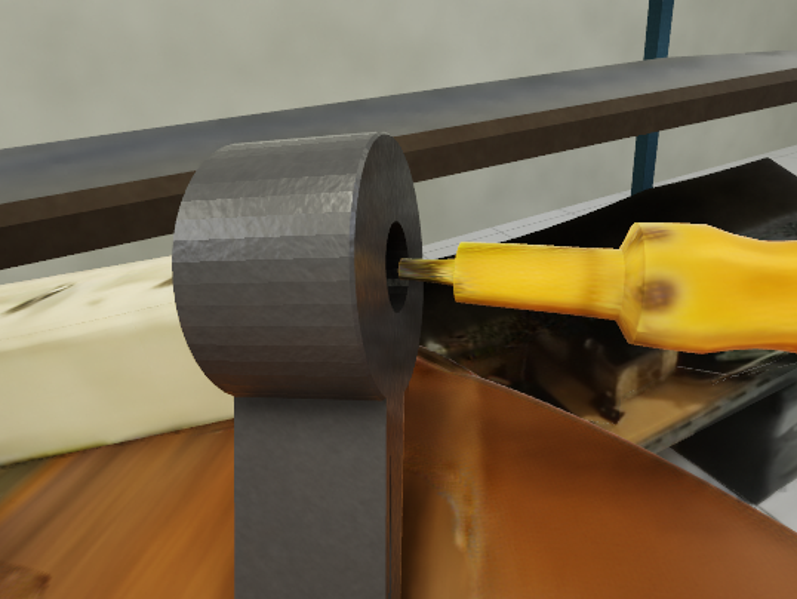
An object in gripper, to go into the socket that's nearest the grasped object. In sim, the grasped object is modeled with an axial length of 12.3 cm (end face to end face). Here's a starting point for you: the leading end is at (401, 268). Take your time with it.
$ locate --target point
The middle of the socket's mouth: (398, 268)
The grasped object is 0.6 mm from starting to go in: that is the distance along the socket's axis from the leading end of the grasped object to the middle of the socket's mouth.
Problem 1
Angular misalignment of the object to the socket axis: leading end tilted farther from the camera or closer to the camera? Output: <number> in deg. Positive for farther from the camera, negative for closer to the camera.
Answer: 3.3
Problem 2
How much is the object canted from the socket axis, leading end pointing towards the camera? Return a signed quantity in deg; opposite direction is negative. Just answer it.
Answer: -3.3
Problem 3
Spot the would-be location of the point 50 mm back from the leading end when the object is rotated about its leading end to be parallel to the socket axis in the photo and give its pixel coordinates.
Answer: (690, 261)
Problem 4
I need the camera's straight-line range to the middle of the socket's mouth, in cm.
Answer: 8.6 cm
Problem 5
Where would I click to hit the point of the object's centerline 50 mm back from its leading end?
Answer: (696, 286)
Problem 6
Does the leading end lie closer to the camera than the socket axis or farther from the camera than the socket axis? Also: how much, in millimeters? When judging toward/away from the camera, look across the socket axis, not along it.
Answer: Closer, 0.2 mm
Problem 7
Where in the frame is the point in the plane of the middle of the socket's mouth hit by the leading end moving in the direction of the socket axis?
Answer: (398, 269)
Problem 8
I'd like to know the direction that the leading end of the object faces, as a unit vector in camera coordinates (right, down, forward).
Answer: [-0.97, -0.06, 0.24]
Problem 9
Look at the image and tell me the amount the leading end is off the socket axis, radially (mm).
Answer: 0.3 mm
